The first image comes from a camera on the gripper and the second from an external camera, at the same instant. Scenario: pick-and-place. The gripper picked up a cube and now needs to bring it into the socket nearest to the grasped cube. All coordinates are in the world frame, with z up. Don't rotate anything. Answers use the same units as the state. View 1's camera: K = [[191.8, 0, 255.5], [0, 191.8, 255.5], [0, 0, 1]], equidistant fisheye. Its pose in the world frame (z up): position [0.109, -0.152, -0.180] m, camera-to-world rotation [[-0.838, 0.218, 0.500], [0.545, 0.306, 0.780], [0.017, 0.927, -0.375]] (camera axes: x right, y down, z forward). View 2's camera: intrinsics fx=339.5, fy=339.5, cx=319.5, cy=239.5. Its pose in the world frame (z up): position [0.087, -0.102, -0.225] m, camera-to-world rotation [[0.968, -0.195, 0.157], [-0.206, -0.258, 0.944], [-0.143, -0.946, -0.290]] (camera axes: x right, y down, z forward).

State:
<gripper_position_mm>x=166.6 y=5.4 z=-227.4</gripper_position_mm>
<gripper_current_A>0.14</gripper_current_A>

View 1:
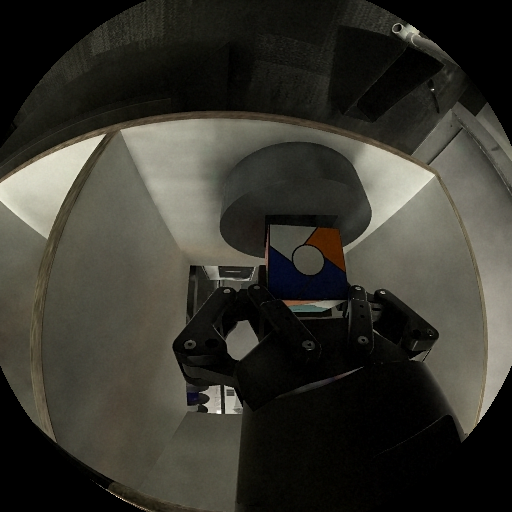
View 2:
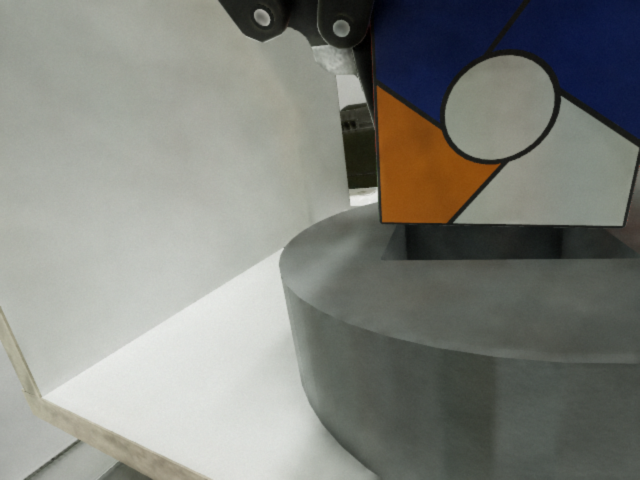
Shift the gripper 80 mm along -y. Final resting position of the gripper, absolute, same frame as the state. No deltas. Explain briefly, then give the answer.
Now at x=166.6 y=5.4 z=-227.4
Move by x=0.0 y=-80.0 z=0.0
x: 166.6 + 0.0 = 166.6
y: 5.4 - 80.0 = -74.6
z: -227.4 + 0.0 = -227.4
Final answer: x=166.6 y=-74.6 z=-227.4
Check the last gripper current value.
0.14 A
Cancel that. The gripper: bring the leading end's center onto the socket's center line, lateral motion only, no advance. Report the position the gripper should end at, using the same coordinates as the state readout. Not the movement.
x=165.3 y=2.3 z=-227.4
